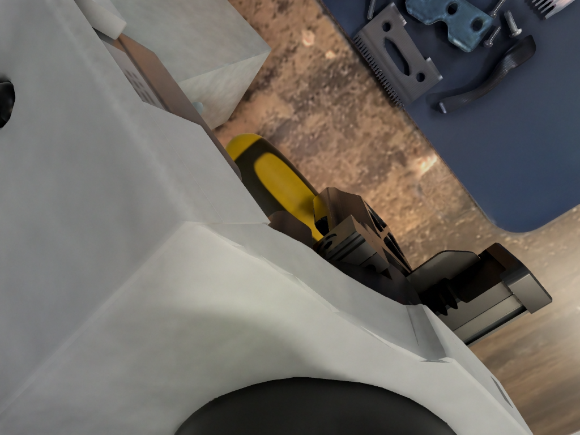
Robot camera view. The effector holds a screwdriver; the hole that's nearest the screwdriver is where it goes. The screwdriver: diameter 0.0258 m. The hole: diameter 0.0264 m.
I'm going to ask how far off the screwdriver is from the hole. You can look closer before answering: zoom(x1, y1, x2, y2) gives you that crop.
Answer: zoom(80, 30, 310, 260)
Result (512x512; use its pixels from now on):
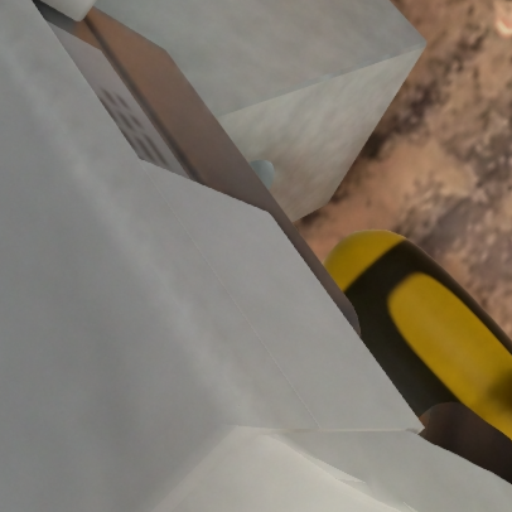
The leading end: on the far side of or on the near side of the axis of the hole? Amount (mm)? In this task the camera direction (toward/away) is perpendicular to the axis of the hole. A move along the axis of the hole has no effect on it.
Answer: 14.1 mm to the far side
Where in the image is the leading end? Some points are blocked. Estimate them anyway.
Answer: [336, 244]
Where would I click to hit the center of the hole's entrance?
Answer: [219, 214]
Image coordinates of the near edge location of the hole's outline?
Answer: [196, 196]
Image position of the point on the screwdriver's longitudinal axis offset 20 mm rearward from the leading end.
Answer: [404, 318]
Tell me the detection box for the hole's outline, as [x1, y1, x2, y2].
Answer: [160, 159, 274, 266]
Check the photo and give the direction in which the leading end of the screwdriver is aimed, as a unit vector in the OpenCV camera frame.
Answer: [-0.68, -0.73, -0.08]
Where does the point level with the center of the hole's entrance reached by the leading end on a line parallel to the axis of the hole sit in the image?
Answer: [283, 188]
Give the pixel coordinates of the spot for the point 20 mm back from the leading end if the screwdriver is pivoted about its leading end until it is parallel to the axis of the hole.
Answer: [405, 317]
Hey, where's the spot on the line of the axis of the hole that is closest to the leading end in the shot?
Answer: [278, 276]
